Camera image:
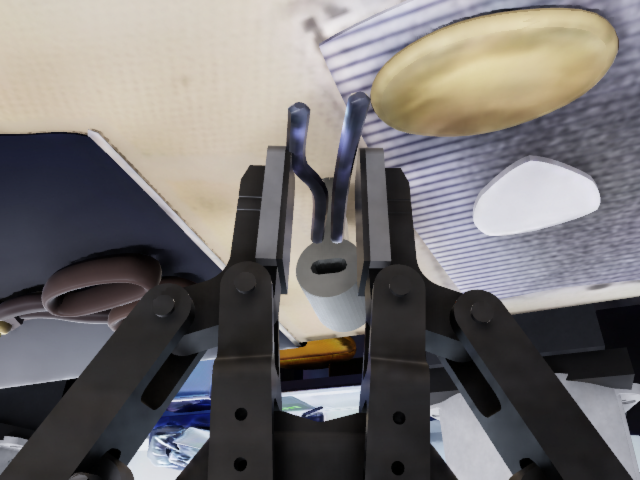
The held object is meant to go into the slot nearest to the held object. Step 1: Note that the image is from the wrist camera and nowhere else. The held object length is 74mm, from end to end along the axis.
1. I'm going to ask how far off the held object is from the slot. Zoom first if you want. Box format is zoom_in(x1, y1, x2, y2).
zoom_in(260, 170, 410, 320)
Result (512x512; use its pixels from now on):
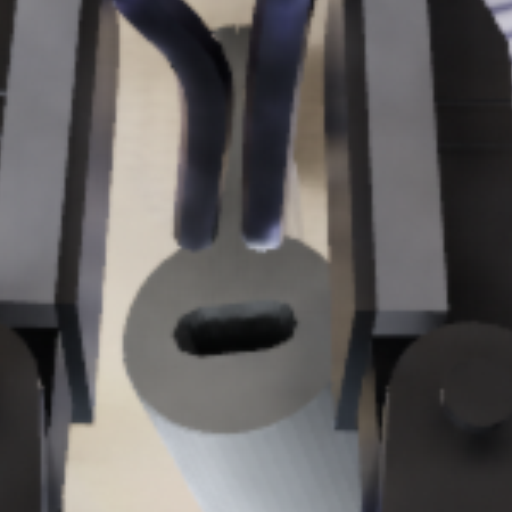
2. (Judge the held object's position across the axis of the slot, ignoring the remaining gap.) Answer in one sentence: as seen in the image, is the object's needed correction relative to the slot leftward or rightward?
Its needed correction is leftward.
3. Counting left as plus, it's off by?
-2.9 mm
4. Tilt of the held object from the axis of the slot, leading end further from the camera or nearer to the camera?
further
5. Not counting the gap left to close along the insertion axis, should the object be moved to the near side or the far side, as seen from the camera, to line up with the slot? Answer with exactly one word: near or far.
near
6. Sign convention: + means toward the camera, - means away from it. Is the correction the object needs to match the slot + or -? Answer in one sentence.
The correction is +.
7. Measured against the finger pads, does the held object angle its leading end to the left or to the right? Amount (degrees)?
left, 2 degrees
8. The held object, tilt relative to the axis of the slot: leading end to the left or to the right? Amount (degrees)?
left, 13 degrees
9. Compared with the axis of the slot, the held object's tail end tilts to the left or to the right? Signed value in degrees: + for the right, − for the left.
13
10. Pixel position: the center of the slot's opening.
(235, 328)
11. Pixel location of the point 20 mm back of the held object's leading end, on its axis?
(239, 144)
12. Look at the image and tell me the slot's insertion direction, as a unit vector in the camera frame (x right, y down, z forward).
[0.22, 0.52, 0.83]
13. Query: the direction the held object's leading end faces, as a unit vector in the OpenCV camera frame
[-0.04, 0.48, 0.88]
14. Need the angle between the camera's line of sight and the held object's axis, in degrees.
29 degrees
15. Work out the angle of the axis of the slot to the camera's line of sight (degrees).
31 degrees
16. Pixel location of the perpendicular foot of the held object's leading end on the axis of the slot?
(209, 269)
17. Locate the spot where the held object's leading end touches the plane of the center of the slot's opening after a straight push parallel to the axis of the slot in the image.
(251, 301)
